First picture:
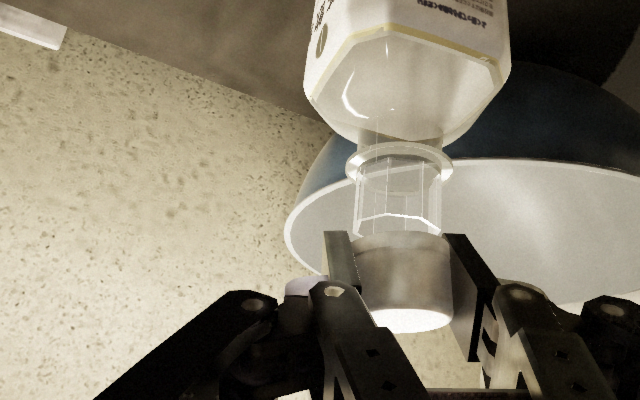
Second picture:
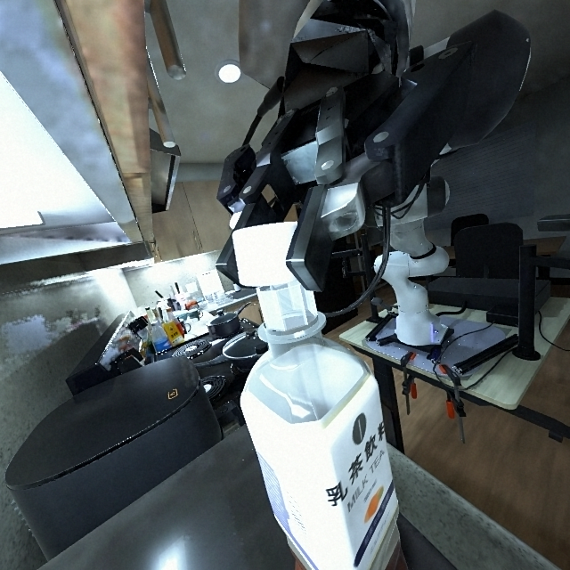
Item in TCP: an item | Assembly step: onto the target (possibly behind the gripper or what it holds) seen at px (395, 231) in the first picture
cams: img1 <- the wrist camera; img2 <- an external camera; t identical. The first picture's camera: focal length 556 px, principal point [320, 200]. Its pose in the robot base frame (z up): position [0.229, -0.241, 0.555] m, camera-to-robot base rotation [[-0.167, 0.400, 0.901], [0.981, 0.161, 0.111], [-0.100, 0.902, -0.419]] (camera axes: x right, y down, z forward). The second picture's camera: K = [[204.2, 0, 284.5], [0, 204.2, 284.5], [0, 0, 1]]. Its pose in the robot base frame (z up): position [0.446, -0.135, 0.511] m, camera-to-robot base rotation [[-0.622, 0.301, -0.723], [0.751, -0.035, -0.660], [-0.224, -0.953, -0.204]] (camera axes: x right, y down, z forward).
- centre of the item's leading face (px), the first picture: [395, 250]
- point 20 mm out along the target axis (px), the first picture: [392, 297]
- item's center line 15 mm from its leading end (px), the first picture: [398, 299]
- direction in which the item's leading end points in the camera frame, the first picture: [0.00, -0.89, 0.45]
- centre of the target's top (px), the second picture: [282, 283]
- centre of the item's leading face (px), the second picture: [276, 277]
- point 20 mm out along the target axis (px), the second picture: [271, 240]
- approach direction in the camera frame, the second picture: [0.22, 0.95, 0.20]
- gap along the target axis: 4.2 mm
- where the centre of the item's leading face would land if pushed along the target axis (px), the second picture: [278, 286]
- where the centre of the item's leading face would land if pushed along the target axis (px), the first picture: [396, 237]
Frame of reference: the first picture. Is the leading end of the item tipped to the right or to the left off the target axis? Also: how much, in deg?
6 degrees left
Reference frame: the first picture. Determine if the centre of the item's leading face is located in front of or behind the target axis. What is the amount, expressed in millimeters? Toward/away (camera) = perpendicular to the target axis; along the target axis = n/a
4.7 mm behind
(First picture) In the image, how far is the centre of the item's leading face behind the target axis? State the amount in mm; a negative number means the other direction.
4.7
